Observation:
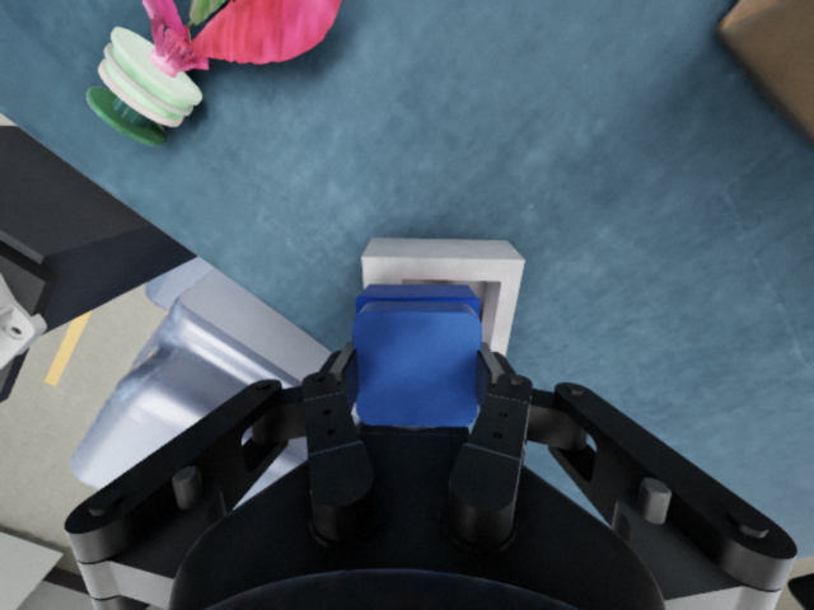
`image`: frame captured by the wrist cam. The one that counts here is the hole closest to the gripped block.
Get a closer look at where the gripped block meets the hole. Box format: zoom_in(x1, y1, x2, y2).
zoom_in(310, 210, 580, 480)
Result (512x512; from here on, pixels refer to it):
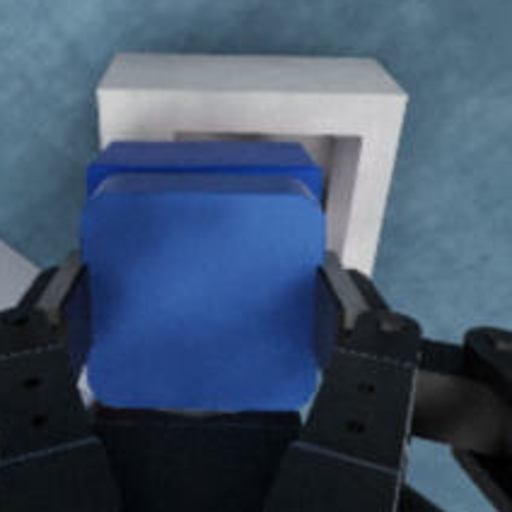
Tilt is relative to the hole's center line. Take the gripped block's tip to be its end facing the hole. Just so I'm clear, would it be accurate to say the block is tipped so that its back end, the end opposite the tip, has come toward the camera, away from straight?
Yes
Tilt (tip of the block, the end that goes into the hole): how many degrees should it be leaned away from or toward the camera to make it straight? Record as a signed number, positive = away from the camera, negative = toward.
-14°
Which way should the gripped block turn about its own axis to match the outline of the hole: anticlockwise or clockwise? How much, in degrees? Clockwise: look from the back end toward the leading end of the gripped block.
1 deg clockwise
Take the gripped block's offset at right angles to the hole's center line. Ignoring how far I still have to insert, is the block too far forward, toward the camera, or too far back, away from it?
It's too far forward.
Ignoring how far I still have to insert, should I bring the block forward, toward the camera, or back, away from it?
I should bring it back.
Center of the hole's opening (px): (258, 215)
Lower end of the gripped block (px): (204, 231)
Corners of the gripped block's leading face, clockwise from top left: (109, 140), (302, 141), (293, 317), (114, 313)
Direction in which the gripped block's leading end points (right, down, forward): [0.05, -0.24, 0.97]
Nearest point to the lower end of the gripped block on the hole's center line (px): (260, 233)
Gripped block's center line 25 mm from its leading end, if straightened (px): (203, 276)
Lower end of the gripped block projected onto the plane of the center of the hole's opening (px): (204, 214)
